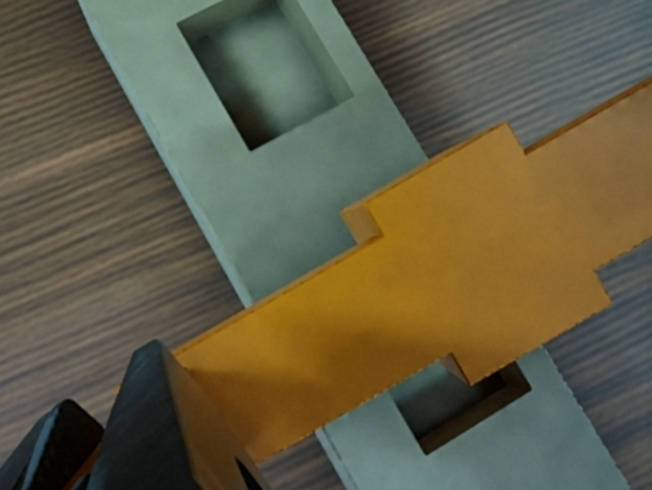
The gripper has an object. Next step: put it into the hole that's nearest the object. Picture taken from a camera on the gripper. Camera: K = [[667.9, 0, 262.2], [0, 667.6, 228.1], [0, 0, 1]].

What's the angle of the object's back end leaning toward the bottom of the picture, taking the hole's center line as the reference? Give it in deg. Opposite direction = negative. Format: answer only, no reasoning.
8

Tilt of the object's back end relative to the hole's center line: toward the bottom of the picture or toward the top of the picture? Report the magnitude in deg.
down, 8°

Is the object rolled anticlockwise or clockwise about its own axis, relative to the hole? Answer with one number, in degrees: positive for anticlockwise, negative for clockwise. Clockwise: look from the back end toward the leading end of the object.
1

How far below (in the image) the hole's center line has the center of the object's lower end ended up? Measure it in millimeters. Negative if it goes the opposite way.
-17.8

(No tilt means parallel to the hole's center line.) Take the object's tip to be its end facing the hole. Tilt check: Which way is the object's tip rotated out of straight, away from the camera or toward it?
The tip is rotated 5° away from the camera.

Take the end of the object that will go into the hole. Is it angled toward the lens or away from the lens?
Away from the lens
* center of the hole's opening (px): [437, 350]
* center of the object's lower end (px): [431, 249]
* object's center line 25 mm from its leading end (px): [475, 252]
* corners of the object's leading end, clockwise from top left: [338, 211], [445, 150], [525, 286], [417, 348]
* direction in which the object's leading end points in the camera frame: [0.01, 0.01, 1.00]
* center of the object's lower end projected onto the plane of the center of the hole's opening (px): [423, 252]
